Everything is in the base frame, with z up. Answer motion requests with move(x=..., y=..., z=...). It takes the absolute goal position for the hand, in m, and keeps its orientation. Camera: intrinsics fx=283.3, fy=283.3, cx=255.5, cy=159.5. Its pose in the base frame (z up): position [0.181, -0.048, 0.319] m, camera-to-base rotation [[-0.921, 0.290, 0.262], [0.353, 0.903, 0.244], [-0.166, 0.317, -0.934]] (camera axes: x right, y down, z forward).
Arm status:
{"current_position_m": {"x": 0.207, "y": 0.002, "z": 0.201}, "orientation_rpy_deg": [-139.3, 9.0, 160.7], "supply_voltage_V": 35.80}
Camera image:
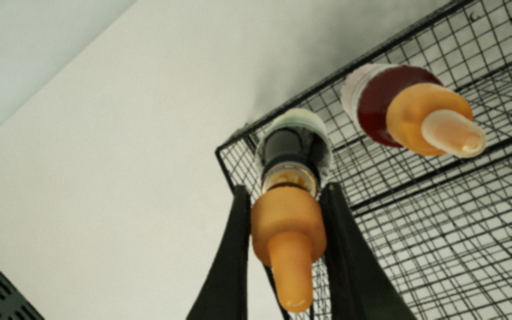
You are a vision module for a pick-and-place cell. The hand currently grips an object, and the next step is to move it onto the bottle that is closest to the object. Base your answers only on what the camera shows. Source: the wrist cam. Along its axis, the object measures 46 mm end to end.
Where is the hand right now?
{"x": 0.207, "y": 0.002, "z": 0.201}
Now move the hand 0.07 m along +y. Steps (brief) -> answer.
Now at {"x": 0.207, "y": 0.002, "z": 0.201}
Move by {"x": 0.000, "y": 0.070, "z": 0.000}
x: 0.207 + 0.000 = 0.207
y: 0.002 + 0.070 = 0.072
z: 0.201 + 0.000 = 0.201
So: move(x=0.207, y=0.072, z=0.201)
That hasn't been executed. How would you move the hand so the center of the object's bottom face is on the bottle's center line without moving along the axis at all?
move(x=0.207, y=0.002, z=0.201)
